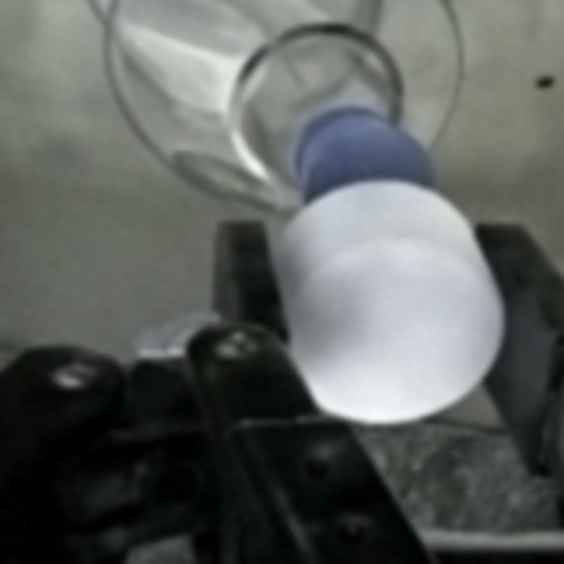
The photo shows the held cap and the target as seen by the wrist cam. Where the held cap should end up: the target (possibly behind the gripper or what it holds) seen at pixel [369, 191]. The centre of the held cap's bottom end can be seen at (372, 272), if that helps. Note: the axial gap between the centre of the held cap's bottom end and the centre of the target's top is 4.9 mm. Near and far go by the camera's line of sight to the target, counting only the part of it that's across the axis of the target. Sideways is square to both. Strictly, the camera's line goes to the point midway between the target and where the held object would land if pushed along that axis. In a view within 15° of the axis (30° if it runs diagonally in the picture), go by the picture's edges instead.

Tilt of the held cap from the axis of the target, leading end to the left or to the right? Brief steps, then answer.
Leading end at (372, 272)
10 mm back along its center line: (384, 308)
If it were straight, that would be at (391, 307)
The difference has a component of 7.7 px to the left
At about 6.94 px/mm, that's 7.7 / 6.94 = 1.1 mm
Its tail end leans asin(1.1 / 10) = 6° that way, so its leading end points to the right
Answer: right
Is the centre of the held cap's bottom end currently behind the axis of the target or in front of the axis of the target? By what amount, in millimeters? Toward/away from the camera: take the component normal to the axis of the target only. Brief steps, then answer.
Leading end at (372, 272), target at (369, 191)
Gap along the axis ≈ 4.9 mm
Pushed straight on, it lands at (363, 257)
Its miss has a component of 53.9 px away from the viewer
Scale that way ≈ 5.47 px/mm
Offset = 53.9 / 5.47 = 9.9 mm
Answer: behind, 9.9 mm
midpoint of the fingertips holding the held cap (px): (370, 276)
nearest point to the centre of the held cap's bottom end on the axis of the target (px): (378, 205)
